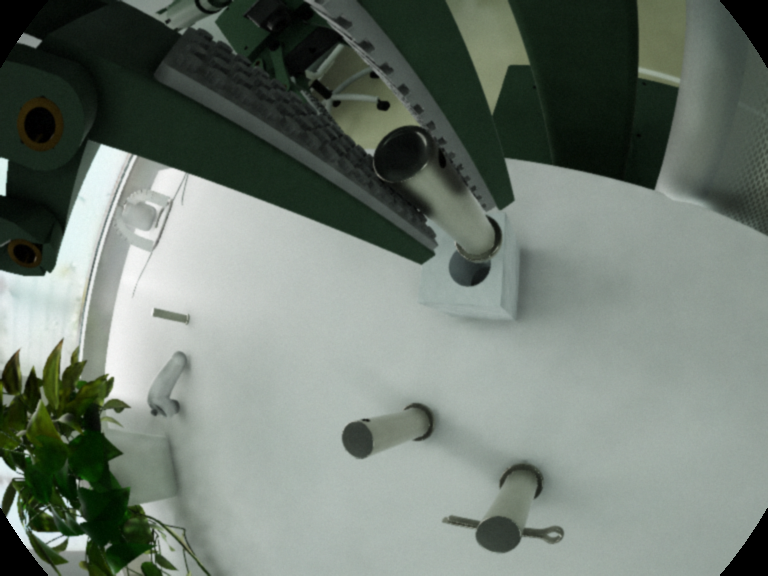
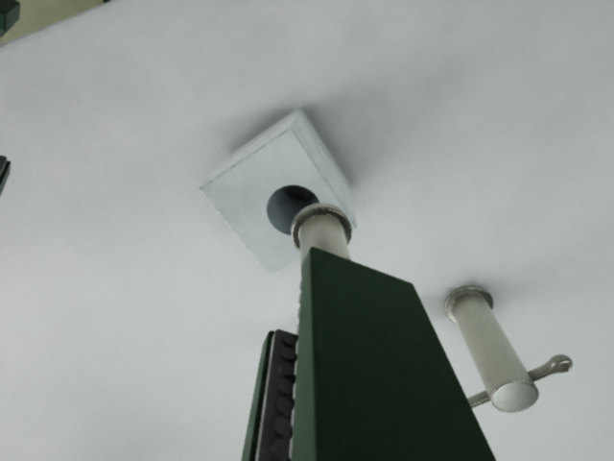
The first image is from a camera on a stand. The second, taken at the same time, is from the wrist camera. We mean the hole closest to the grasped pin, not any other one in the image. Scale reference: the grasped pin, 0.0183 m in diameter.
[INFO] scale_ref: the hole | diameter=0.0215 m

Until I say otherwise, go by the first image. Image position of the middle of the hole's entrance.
(469, 264)

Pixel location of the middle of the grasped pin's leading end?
(479, 239)

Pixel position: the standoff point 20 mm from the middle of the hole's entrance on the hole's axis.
(455, 251)

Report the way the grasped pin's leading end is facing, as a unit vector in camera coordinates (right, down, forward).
[0.51, 0.12, 0.85]

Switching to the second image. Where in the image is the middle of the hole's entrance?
(294, 211)

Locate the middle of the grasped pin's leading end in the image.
(320, 228)

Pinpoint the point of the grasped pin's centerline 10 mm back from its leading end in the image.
(323, 246)

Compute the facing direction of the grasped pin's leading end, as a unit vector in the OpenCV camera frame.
[-0.04, -0.50, 0.87]

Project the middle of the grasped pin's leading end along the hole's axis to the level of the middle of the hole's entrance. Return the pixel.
(323, 192)

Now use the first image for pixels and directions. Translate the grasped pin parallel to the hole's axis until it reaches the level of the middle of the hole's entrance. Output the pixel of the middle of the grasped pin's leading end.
(496, 264)

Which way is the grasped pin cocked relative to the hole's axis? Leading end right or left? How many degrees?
left, 2°

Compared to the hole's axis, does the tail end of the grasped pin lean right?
yes

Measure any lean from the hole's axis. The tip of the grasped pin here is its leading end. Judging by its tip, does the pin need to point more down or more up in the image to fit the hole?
down

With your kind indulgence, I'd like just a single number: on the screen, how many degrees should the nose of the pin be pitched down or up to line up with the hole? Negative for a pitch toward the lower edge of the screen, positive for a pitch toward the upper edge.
-6°

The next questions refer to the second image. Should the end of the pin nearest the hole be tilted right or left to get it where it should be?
right

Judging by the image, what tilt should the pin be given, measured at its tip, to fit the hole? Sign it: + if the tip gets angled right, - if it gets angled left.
6°

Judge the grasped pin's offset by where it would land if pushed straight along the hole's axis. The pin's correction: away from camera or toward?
Away from the camera.

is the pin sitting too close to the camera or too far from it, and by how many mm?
too close to the camera, 9.3 mm
